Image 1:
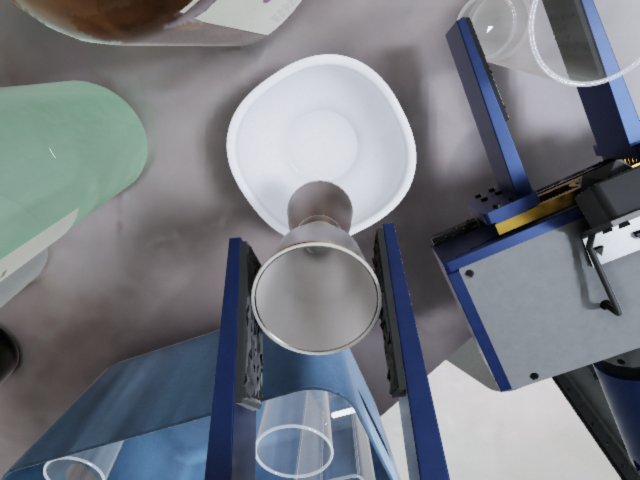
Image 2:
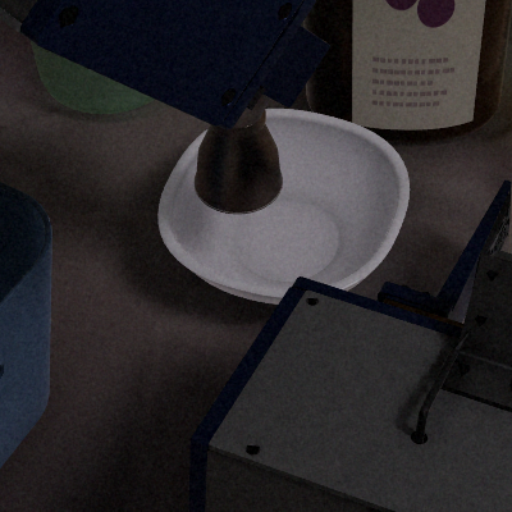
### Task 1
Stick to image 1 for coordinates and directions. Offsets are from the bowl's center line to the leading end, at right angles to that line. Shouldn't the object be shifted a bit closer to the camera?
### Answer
Yes
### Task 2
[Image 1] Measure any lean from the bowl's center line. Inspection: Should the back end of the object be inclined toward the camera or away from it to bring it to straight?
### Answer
The back end should be inclined 3° away from the camera.
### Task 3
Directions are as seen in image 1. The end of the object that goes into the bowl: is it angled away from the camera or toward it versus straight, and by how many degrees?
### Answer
Away from the camera, 3°
